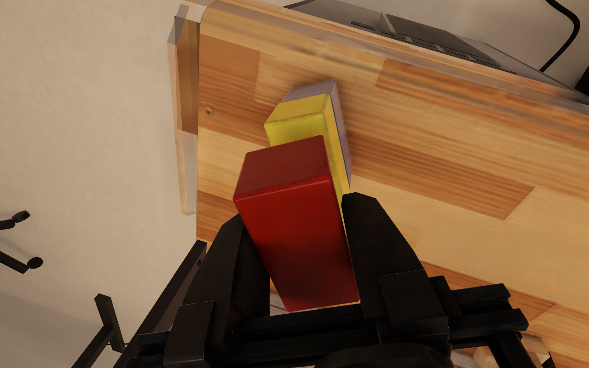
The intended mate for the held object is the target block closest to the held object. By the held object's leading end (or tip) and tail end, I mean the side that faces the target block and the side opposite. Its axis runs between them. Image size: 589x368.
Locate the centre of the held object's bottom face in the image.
[303, 205]
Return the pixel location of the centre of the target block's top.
[308, 175]
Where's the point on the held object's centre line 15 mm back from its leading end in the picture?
[303, 229]
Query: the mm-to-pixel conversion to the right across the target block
2.1
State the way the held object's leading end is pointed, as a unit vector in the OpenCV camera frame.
[0.00, -0.56, 0.83]
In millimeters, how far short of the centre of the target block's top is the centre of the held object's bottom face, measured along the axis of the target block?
23 mm
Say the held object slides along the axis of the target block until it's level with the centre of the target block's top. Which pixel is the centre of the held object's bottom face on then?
[311, 175]
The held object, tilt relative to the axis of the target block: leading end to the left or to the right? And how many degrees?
11 deg left
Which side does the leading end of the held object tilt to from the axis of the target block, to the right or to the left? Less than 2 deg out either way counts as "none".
left
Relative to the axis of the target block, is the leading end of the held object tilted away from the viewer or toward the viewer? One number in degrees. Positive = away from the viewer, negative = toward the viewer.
3
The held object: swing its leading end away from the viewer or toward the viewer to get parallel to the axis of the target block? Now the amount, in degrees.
3 deg toward
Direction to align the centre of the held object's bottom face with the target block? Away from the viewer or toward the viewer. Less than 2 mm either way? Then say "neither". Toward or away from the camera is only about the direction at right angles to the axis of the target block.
neither
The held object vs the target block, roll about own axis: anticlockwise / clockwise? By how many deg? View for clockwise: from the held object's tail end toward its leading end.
1 deg clockwise
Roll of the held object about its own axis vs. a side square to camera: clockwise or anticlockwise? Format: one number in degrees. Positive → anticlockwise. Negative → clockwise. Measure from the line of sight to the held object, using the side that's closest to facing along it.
12
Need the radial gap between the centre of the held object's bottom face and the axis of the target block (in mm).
2
